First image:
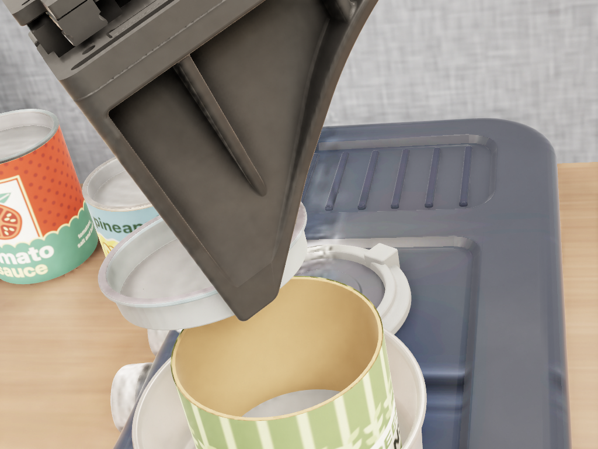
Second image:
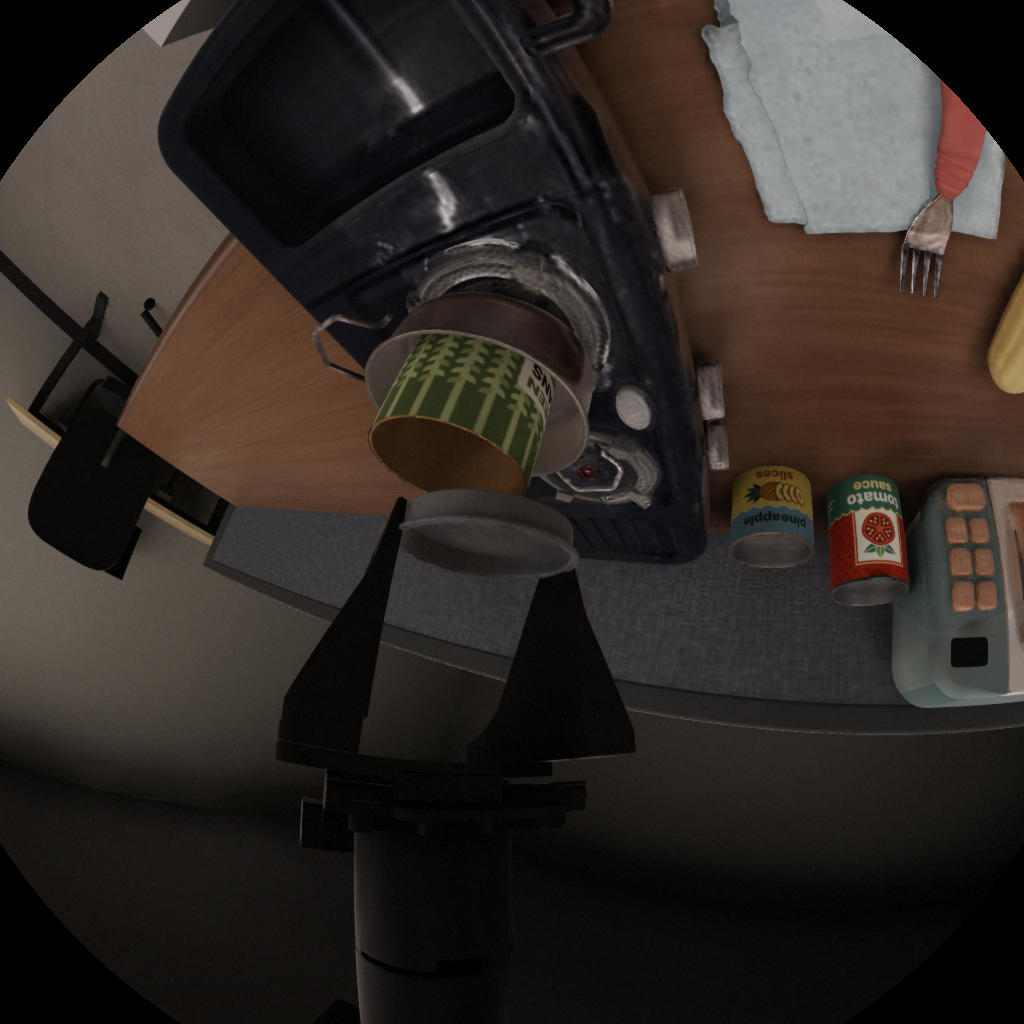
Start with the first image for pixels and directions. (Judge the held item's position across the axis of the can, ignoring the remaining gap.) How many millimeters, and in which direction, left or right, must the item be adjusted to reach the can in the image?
13 mm, right
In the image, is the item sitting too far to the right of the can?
No
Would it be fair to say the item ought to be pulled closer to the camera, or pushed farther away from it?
pulled
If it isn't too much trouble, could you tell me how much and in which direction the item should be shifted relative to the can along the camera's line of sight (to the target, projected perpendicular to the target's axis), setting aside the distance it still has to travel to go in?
18 mm toward the camera
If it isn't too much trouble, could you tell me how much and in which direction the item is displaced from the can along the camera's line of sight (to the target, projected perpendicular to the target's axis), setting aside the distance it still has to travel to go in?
18 mm away from the camera
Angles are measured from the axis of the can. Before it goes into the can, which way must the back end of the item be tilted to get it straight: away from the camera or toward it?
The back end must be tilted 8° toward the camera.
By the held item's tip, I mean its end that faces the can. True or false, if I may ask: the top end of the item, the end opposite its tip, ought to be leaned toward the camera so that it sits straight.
True
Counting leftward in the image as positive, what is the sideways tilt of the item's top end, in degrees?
5°
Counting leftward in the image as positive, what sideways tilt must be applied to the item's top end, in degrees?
-5°
